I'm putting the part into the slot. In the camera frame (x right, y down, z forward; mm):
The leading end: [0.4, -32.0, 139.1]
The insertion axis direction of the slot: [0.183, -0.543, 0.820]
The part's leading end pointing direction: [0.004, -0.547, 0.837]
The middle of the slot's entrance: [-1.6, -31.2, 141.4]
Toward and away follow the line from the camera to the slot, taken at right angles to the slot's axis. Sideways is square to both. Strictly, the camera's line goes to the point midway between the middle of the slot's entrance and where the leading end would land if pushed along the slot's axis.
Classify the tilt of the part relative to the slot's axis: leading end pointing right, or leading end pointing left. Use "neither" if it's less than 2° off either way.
Left
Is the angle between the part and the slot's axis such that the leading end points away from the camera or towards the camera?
Away
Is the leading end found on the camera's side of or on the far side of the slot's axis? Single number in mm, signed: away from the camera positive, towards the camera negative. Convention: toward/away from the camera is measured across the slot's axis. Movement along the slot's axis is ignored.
-2.7
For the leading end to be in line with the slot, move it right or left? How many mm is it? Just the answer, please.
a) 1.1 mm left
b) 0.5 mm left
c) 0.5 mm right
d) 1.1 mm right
a
